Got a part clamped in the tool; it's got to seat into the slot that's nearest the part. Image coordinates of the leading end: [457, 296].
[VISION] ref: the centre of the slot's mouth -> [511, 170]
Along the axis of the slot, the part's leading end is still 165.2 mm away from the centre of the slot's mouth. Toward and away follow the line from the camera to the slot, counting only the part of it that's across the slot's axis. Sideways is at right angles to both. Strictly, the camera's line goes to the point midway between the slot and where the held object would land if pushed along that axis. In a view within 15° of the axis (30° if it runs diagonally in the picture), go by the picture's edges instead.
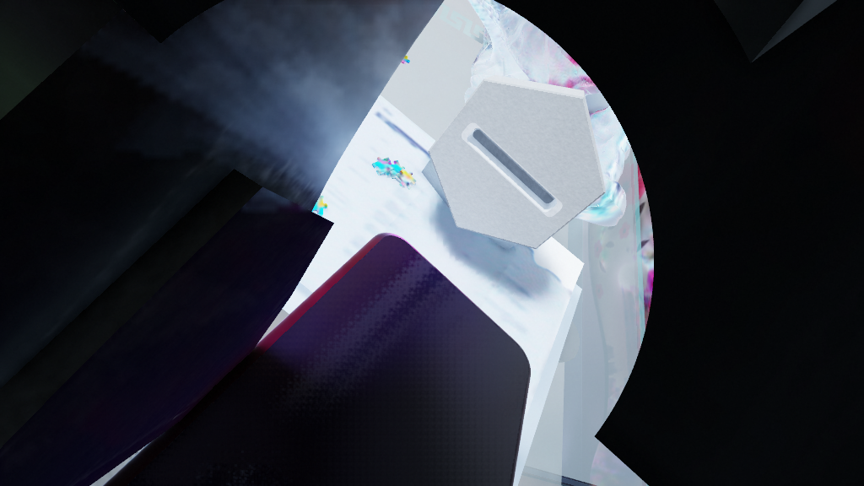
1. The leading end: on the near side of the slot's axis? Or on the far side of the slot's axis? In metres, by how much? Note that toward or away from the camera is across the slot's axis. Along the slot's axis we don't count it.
far side, 0.0033 m
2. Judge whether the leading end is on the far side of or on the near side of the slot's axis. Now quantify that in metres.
far side, 0.0033 m
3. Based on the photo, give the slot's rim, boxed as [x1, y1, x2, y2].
[464, 125, 559, 213]
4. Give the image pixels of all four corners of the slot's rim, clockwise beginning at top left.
[476, 125], [559, 202], [545, 213], [464, 139]
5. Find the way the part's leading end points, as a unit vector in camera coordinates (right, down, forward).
[0.34, -0.44, 0.83]
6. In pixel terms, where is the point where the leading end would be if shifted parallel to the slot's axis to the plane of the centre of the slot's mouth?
[516, 177]
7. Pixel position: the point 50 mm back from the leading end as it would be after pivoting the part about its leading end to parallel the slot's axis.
[411, 388]
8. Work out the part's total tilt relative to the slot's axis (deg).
0°
